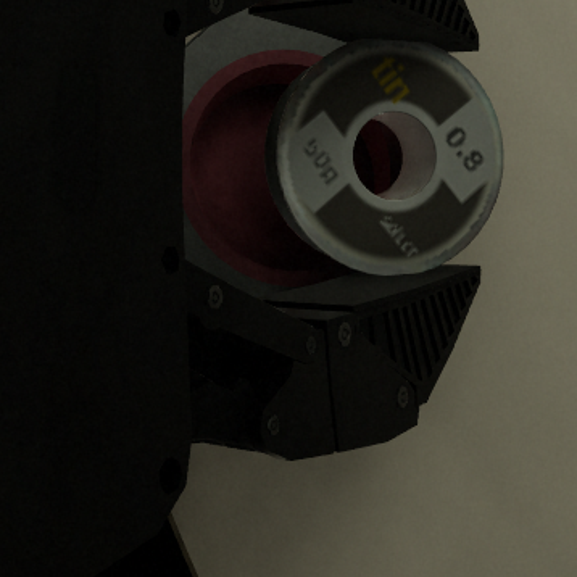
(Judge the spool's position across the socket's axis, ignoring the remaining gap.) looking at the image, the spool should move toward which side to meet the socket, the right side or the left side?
the left side

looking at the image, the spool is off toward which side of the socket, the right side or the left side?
the right side

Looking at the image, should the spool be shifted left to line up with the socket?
Yes

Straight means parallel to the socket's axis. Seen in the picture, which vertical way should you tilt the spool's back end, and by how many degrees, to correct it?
Up, 13.9°

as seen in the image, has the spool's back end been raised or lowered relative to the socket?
it's been lowered.

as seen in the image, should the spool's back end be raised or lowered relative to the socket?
it should be raised.
